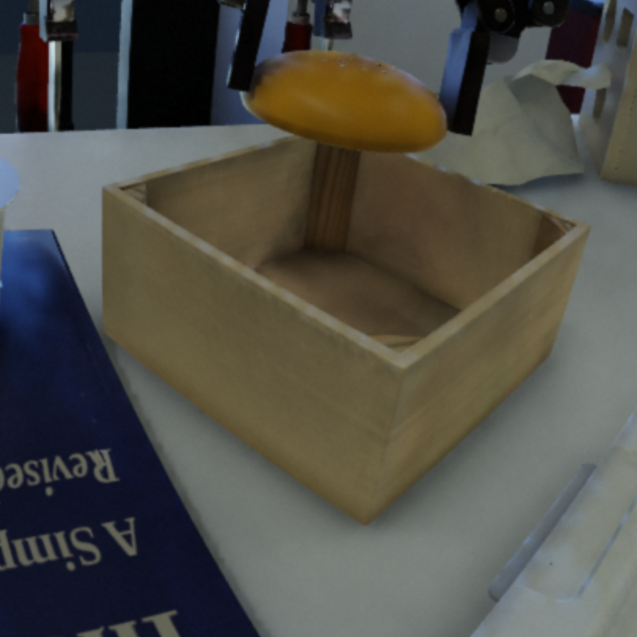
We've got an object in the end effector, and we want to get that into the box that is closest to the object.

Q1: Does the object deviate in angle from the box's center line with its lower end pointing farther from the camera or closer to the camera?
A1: closer
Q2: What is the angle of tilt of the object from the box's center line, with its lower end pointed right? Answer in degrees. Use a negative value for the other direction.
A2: -4
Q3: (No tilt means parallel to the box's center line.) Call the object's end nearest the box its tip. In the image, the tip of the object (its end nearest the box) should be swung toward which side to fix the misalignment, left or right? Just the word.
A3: right
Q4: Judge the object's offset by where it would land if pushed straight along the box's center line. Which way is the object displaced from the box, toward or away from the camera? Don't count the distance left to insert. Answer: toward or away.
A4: away
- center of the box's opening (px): (360, 210)
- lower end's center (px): (341, 118)
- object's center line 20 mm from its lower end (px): (353, 64)
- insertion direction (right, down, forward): [-0.13, 0.93, 0.34]
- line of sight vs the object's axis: 75°
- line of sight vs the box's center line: 65°
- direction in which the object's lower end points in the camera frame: [-0.20, 0.94, 0.28]
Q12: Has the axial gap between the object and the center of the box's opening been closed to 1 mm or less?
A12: no
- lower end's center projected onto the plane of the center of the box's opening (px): (330, 197)
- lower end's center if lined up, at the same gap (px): (373, 130)
